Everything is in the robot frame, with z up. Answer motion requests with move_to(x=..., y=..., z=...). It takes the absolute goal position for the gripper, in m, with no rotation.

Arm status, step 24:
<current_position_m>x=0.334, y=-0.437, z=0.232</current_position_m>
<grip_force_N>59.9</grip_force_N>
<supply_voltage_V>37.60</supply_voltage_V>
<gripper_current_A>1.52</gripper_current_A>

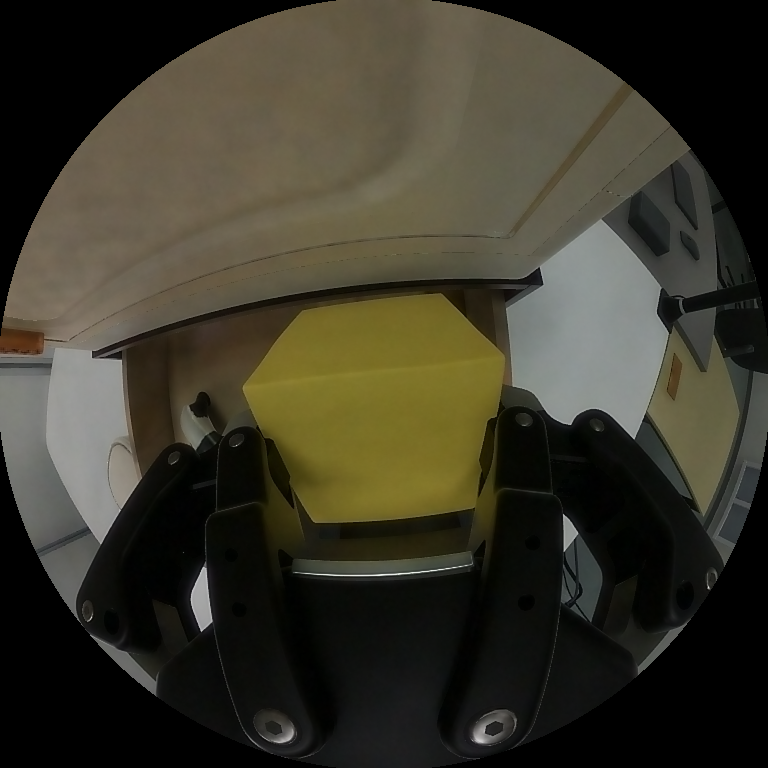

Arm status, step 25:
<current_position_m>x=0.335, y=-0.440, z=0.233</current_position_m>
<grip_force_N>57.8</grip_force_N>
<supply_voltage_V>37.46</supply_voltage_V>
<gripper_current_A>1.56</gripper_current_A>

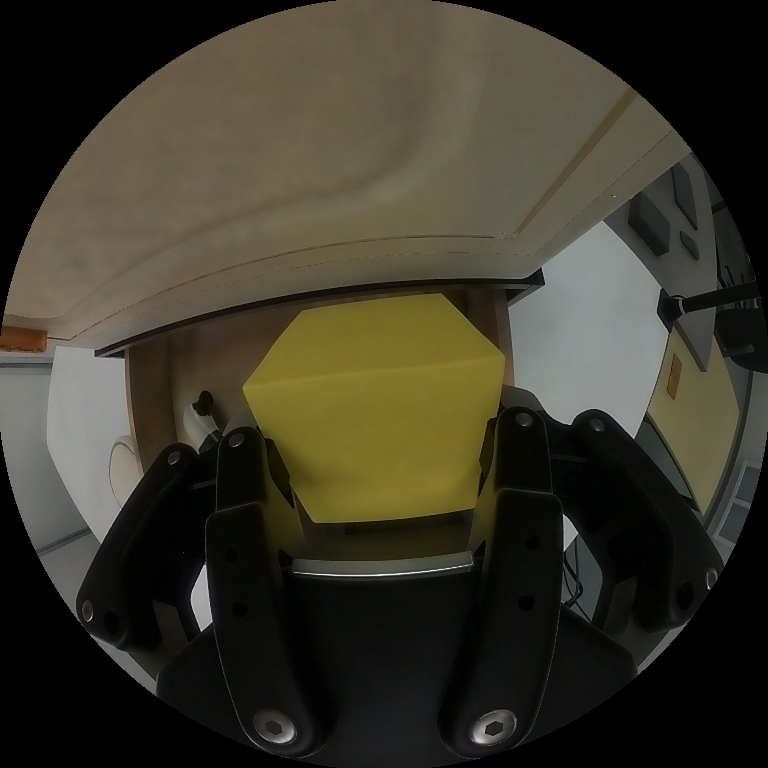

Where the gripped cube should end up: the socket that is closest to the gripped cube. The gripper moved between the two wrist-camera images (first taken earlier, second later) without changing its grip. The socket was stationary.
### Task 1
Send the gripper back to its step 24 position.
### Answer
move_to(x=0.334, y=-0.437, z=0.232)
